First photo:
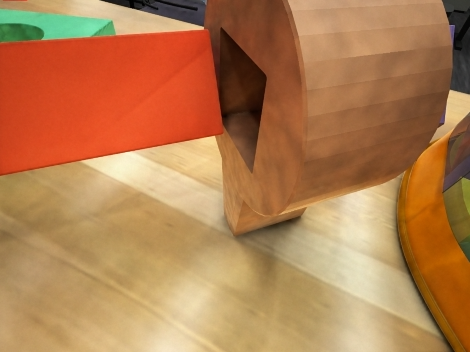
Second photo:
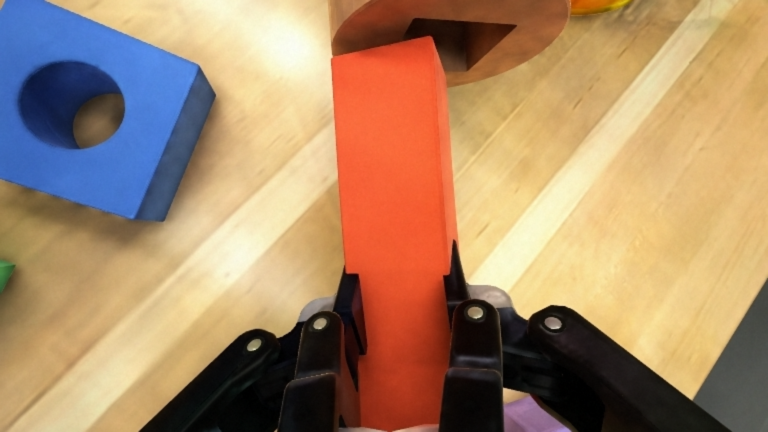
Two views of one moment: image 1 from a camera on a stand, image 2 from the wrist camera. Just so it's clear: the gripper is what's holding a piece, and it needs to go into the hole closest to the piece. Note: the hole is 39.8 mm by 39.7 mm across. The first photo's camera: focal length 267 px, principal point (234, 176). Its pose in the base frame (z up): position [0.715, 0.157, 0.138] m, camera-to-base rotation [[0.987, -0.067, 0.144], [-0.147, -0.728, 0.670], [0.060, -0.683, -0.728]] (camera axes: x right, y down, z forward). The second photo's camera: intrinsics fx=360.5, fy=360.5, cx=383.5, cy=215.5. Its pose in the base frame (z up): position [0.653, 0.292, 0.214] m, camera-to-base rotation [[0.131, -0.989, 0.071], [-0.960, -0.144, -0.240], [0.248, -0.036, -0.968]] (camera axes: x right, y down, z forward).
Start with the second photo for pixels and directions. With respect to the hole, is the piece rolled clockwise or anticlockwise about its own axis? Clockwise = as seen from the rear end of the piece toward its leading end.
anticlockwise
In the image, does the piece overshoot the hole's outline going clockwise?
No.
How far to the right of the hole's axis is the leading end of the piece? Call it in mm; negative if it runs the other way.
-20.7
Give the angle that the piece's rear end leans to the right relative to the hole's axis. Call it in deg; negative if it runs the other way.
0
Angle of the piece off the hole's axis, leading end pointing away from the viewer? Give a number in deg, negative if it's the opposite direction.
0
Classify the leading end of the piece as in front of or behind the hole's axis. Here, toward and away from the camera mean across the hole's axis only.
in front
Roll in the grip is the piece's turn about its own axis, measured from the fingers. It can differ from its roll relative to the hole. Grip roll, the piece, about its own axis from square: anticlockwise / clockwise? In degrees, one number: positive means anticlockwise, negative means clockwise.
8
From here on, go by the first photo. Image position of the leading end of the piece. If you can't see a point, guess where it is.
(205, 87)
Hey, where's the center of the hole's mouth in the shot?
(236, 102)
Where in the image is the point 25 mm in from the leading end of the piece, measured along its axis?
(145, 94)
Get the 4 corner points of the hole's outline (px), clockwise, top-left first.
(220, 26), (267, 76), (252, 175), (218, 117)
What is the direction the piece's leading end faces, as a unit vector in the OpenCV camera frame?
[0.93, -0.22, 0.28]
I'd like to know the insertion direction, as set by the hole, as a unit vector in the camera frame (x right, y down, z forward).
[0.93, -0.23, 0.29]
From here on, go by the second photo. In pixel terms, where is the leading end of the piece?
(392, 66)
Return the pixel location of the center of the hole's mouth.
(444, 49)
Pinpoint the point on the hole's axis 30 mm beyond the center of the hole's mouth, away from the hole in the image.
(451, 124)
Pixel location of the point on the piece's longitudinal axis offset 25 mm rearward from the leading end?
(397, 130)
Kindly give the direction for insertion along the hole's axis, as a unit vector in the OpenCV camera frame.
[-0.08, -1.00, 0.02]
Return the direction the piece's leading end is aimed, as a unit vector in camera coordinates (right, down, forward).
[-0.08, -1.00, 0.02]
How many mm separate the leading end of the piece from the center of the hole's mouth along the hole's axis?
5.8 mm
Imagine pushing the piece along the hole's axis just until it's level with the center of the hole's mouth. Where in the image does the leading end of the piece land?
(391, 52)
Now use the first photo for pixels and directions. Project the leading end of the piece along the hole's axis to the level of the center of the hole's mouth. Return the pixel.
(218, 85)
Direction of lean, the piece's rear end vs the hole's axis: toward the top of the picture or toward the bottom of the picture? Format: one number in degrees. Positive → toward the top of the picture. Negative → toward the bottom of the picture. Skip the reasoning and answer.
0
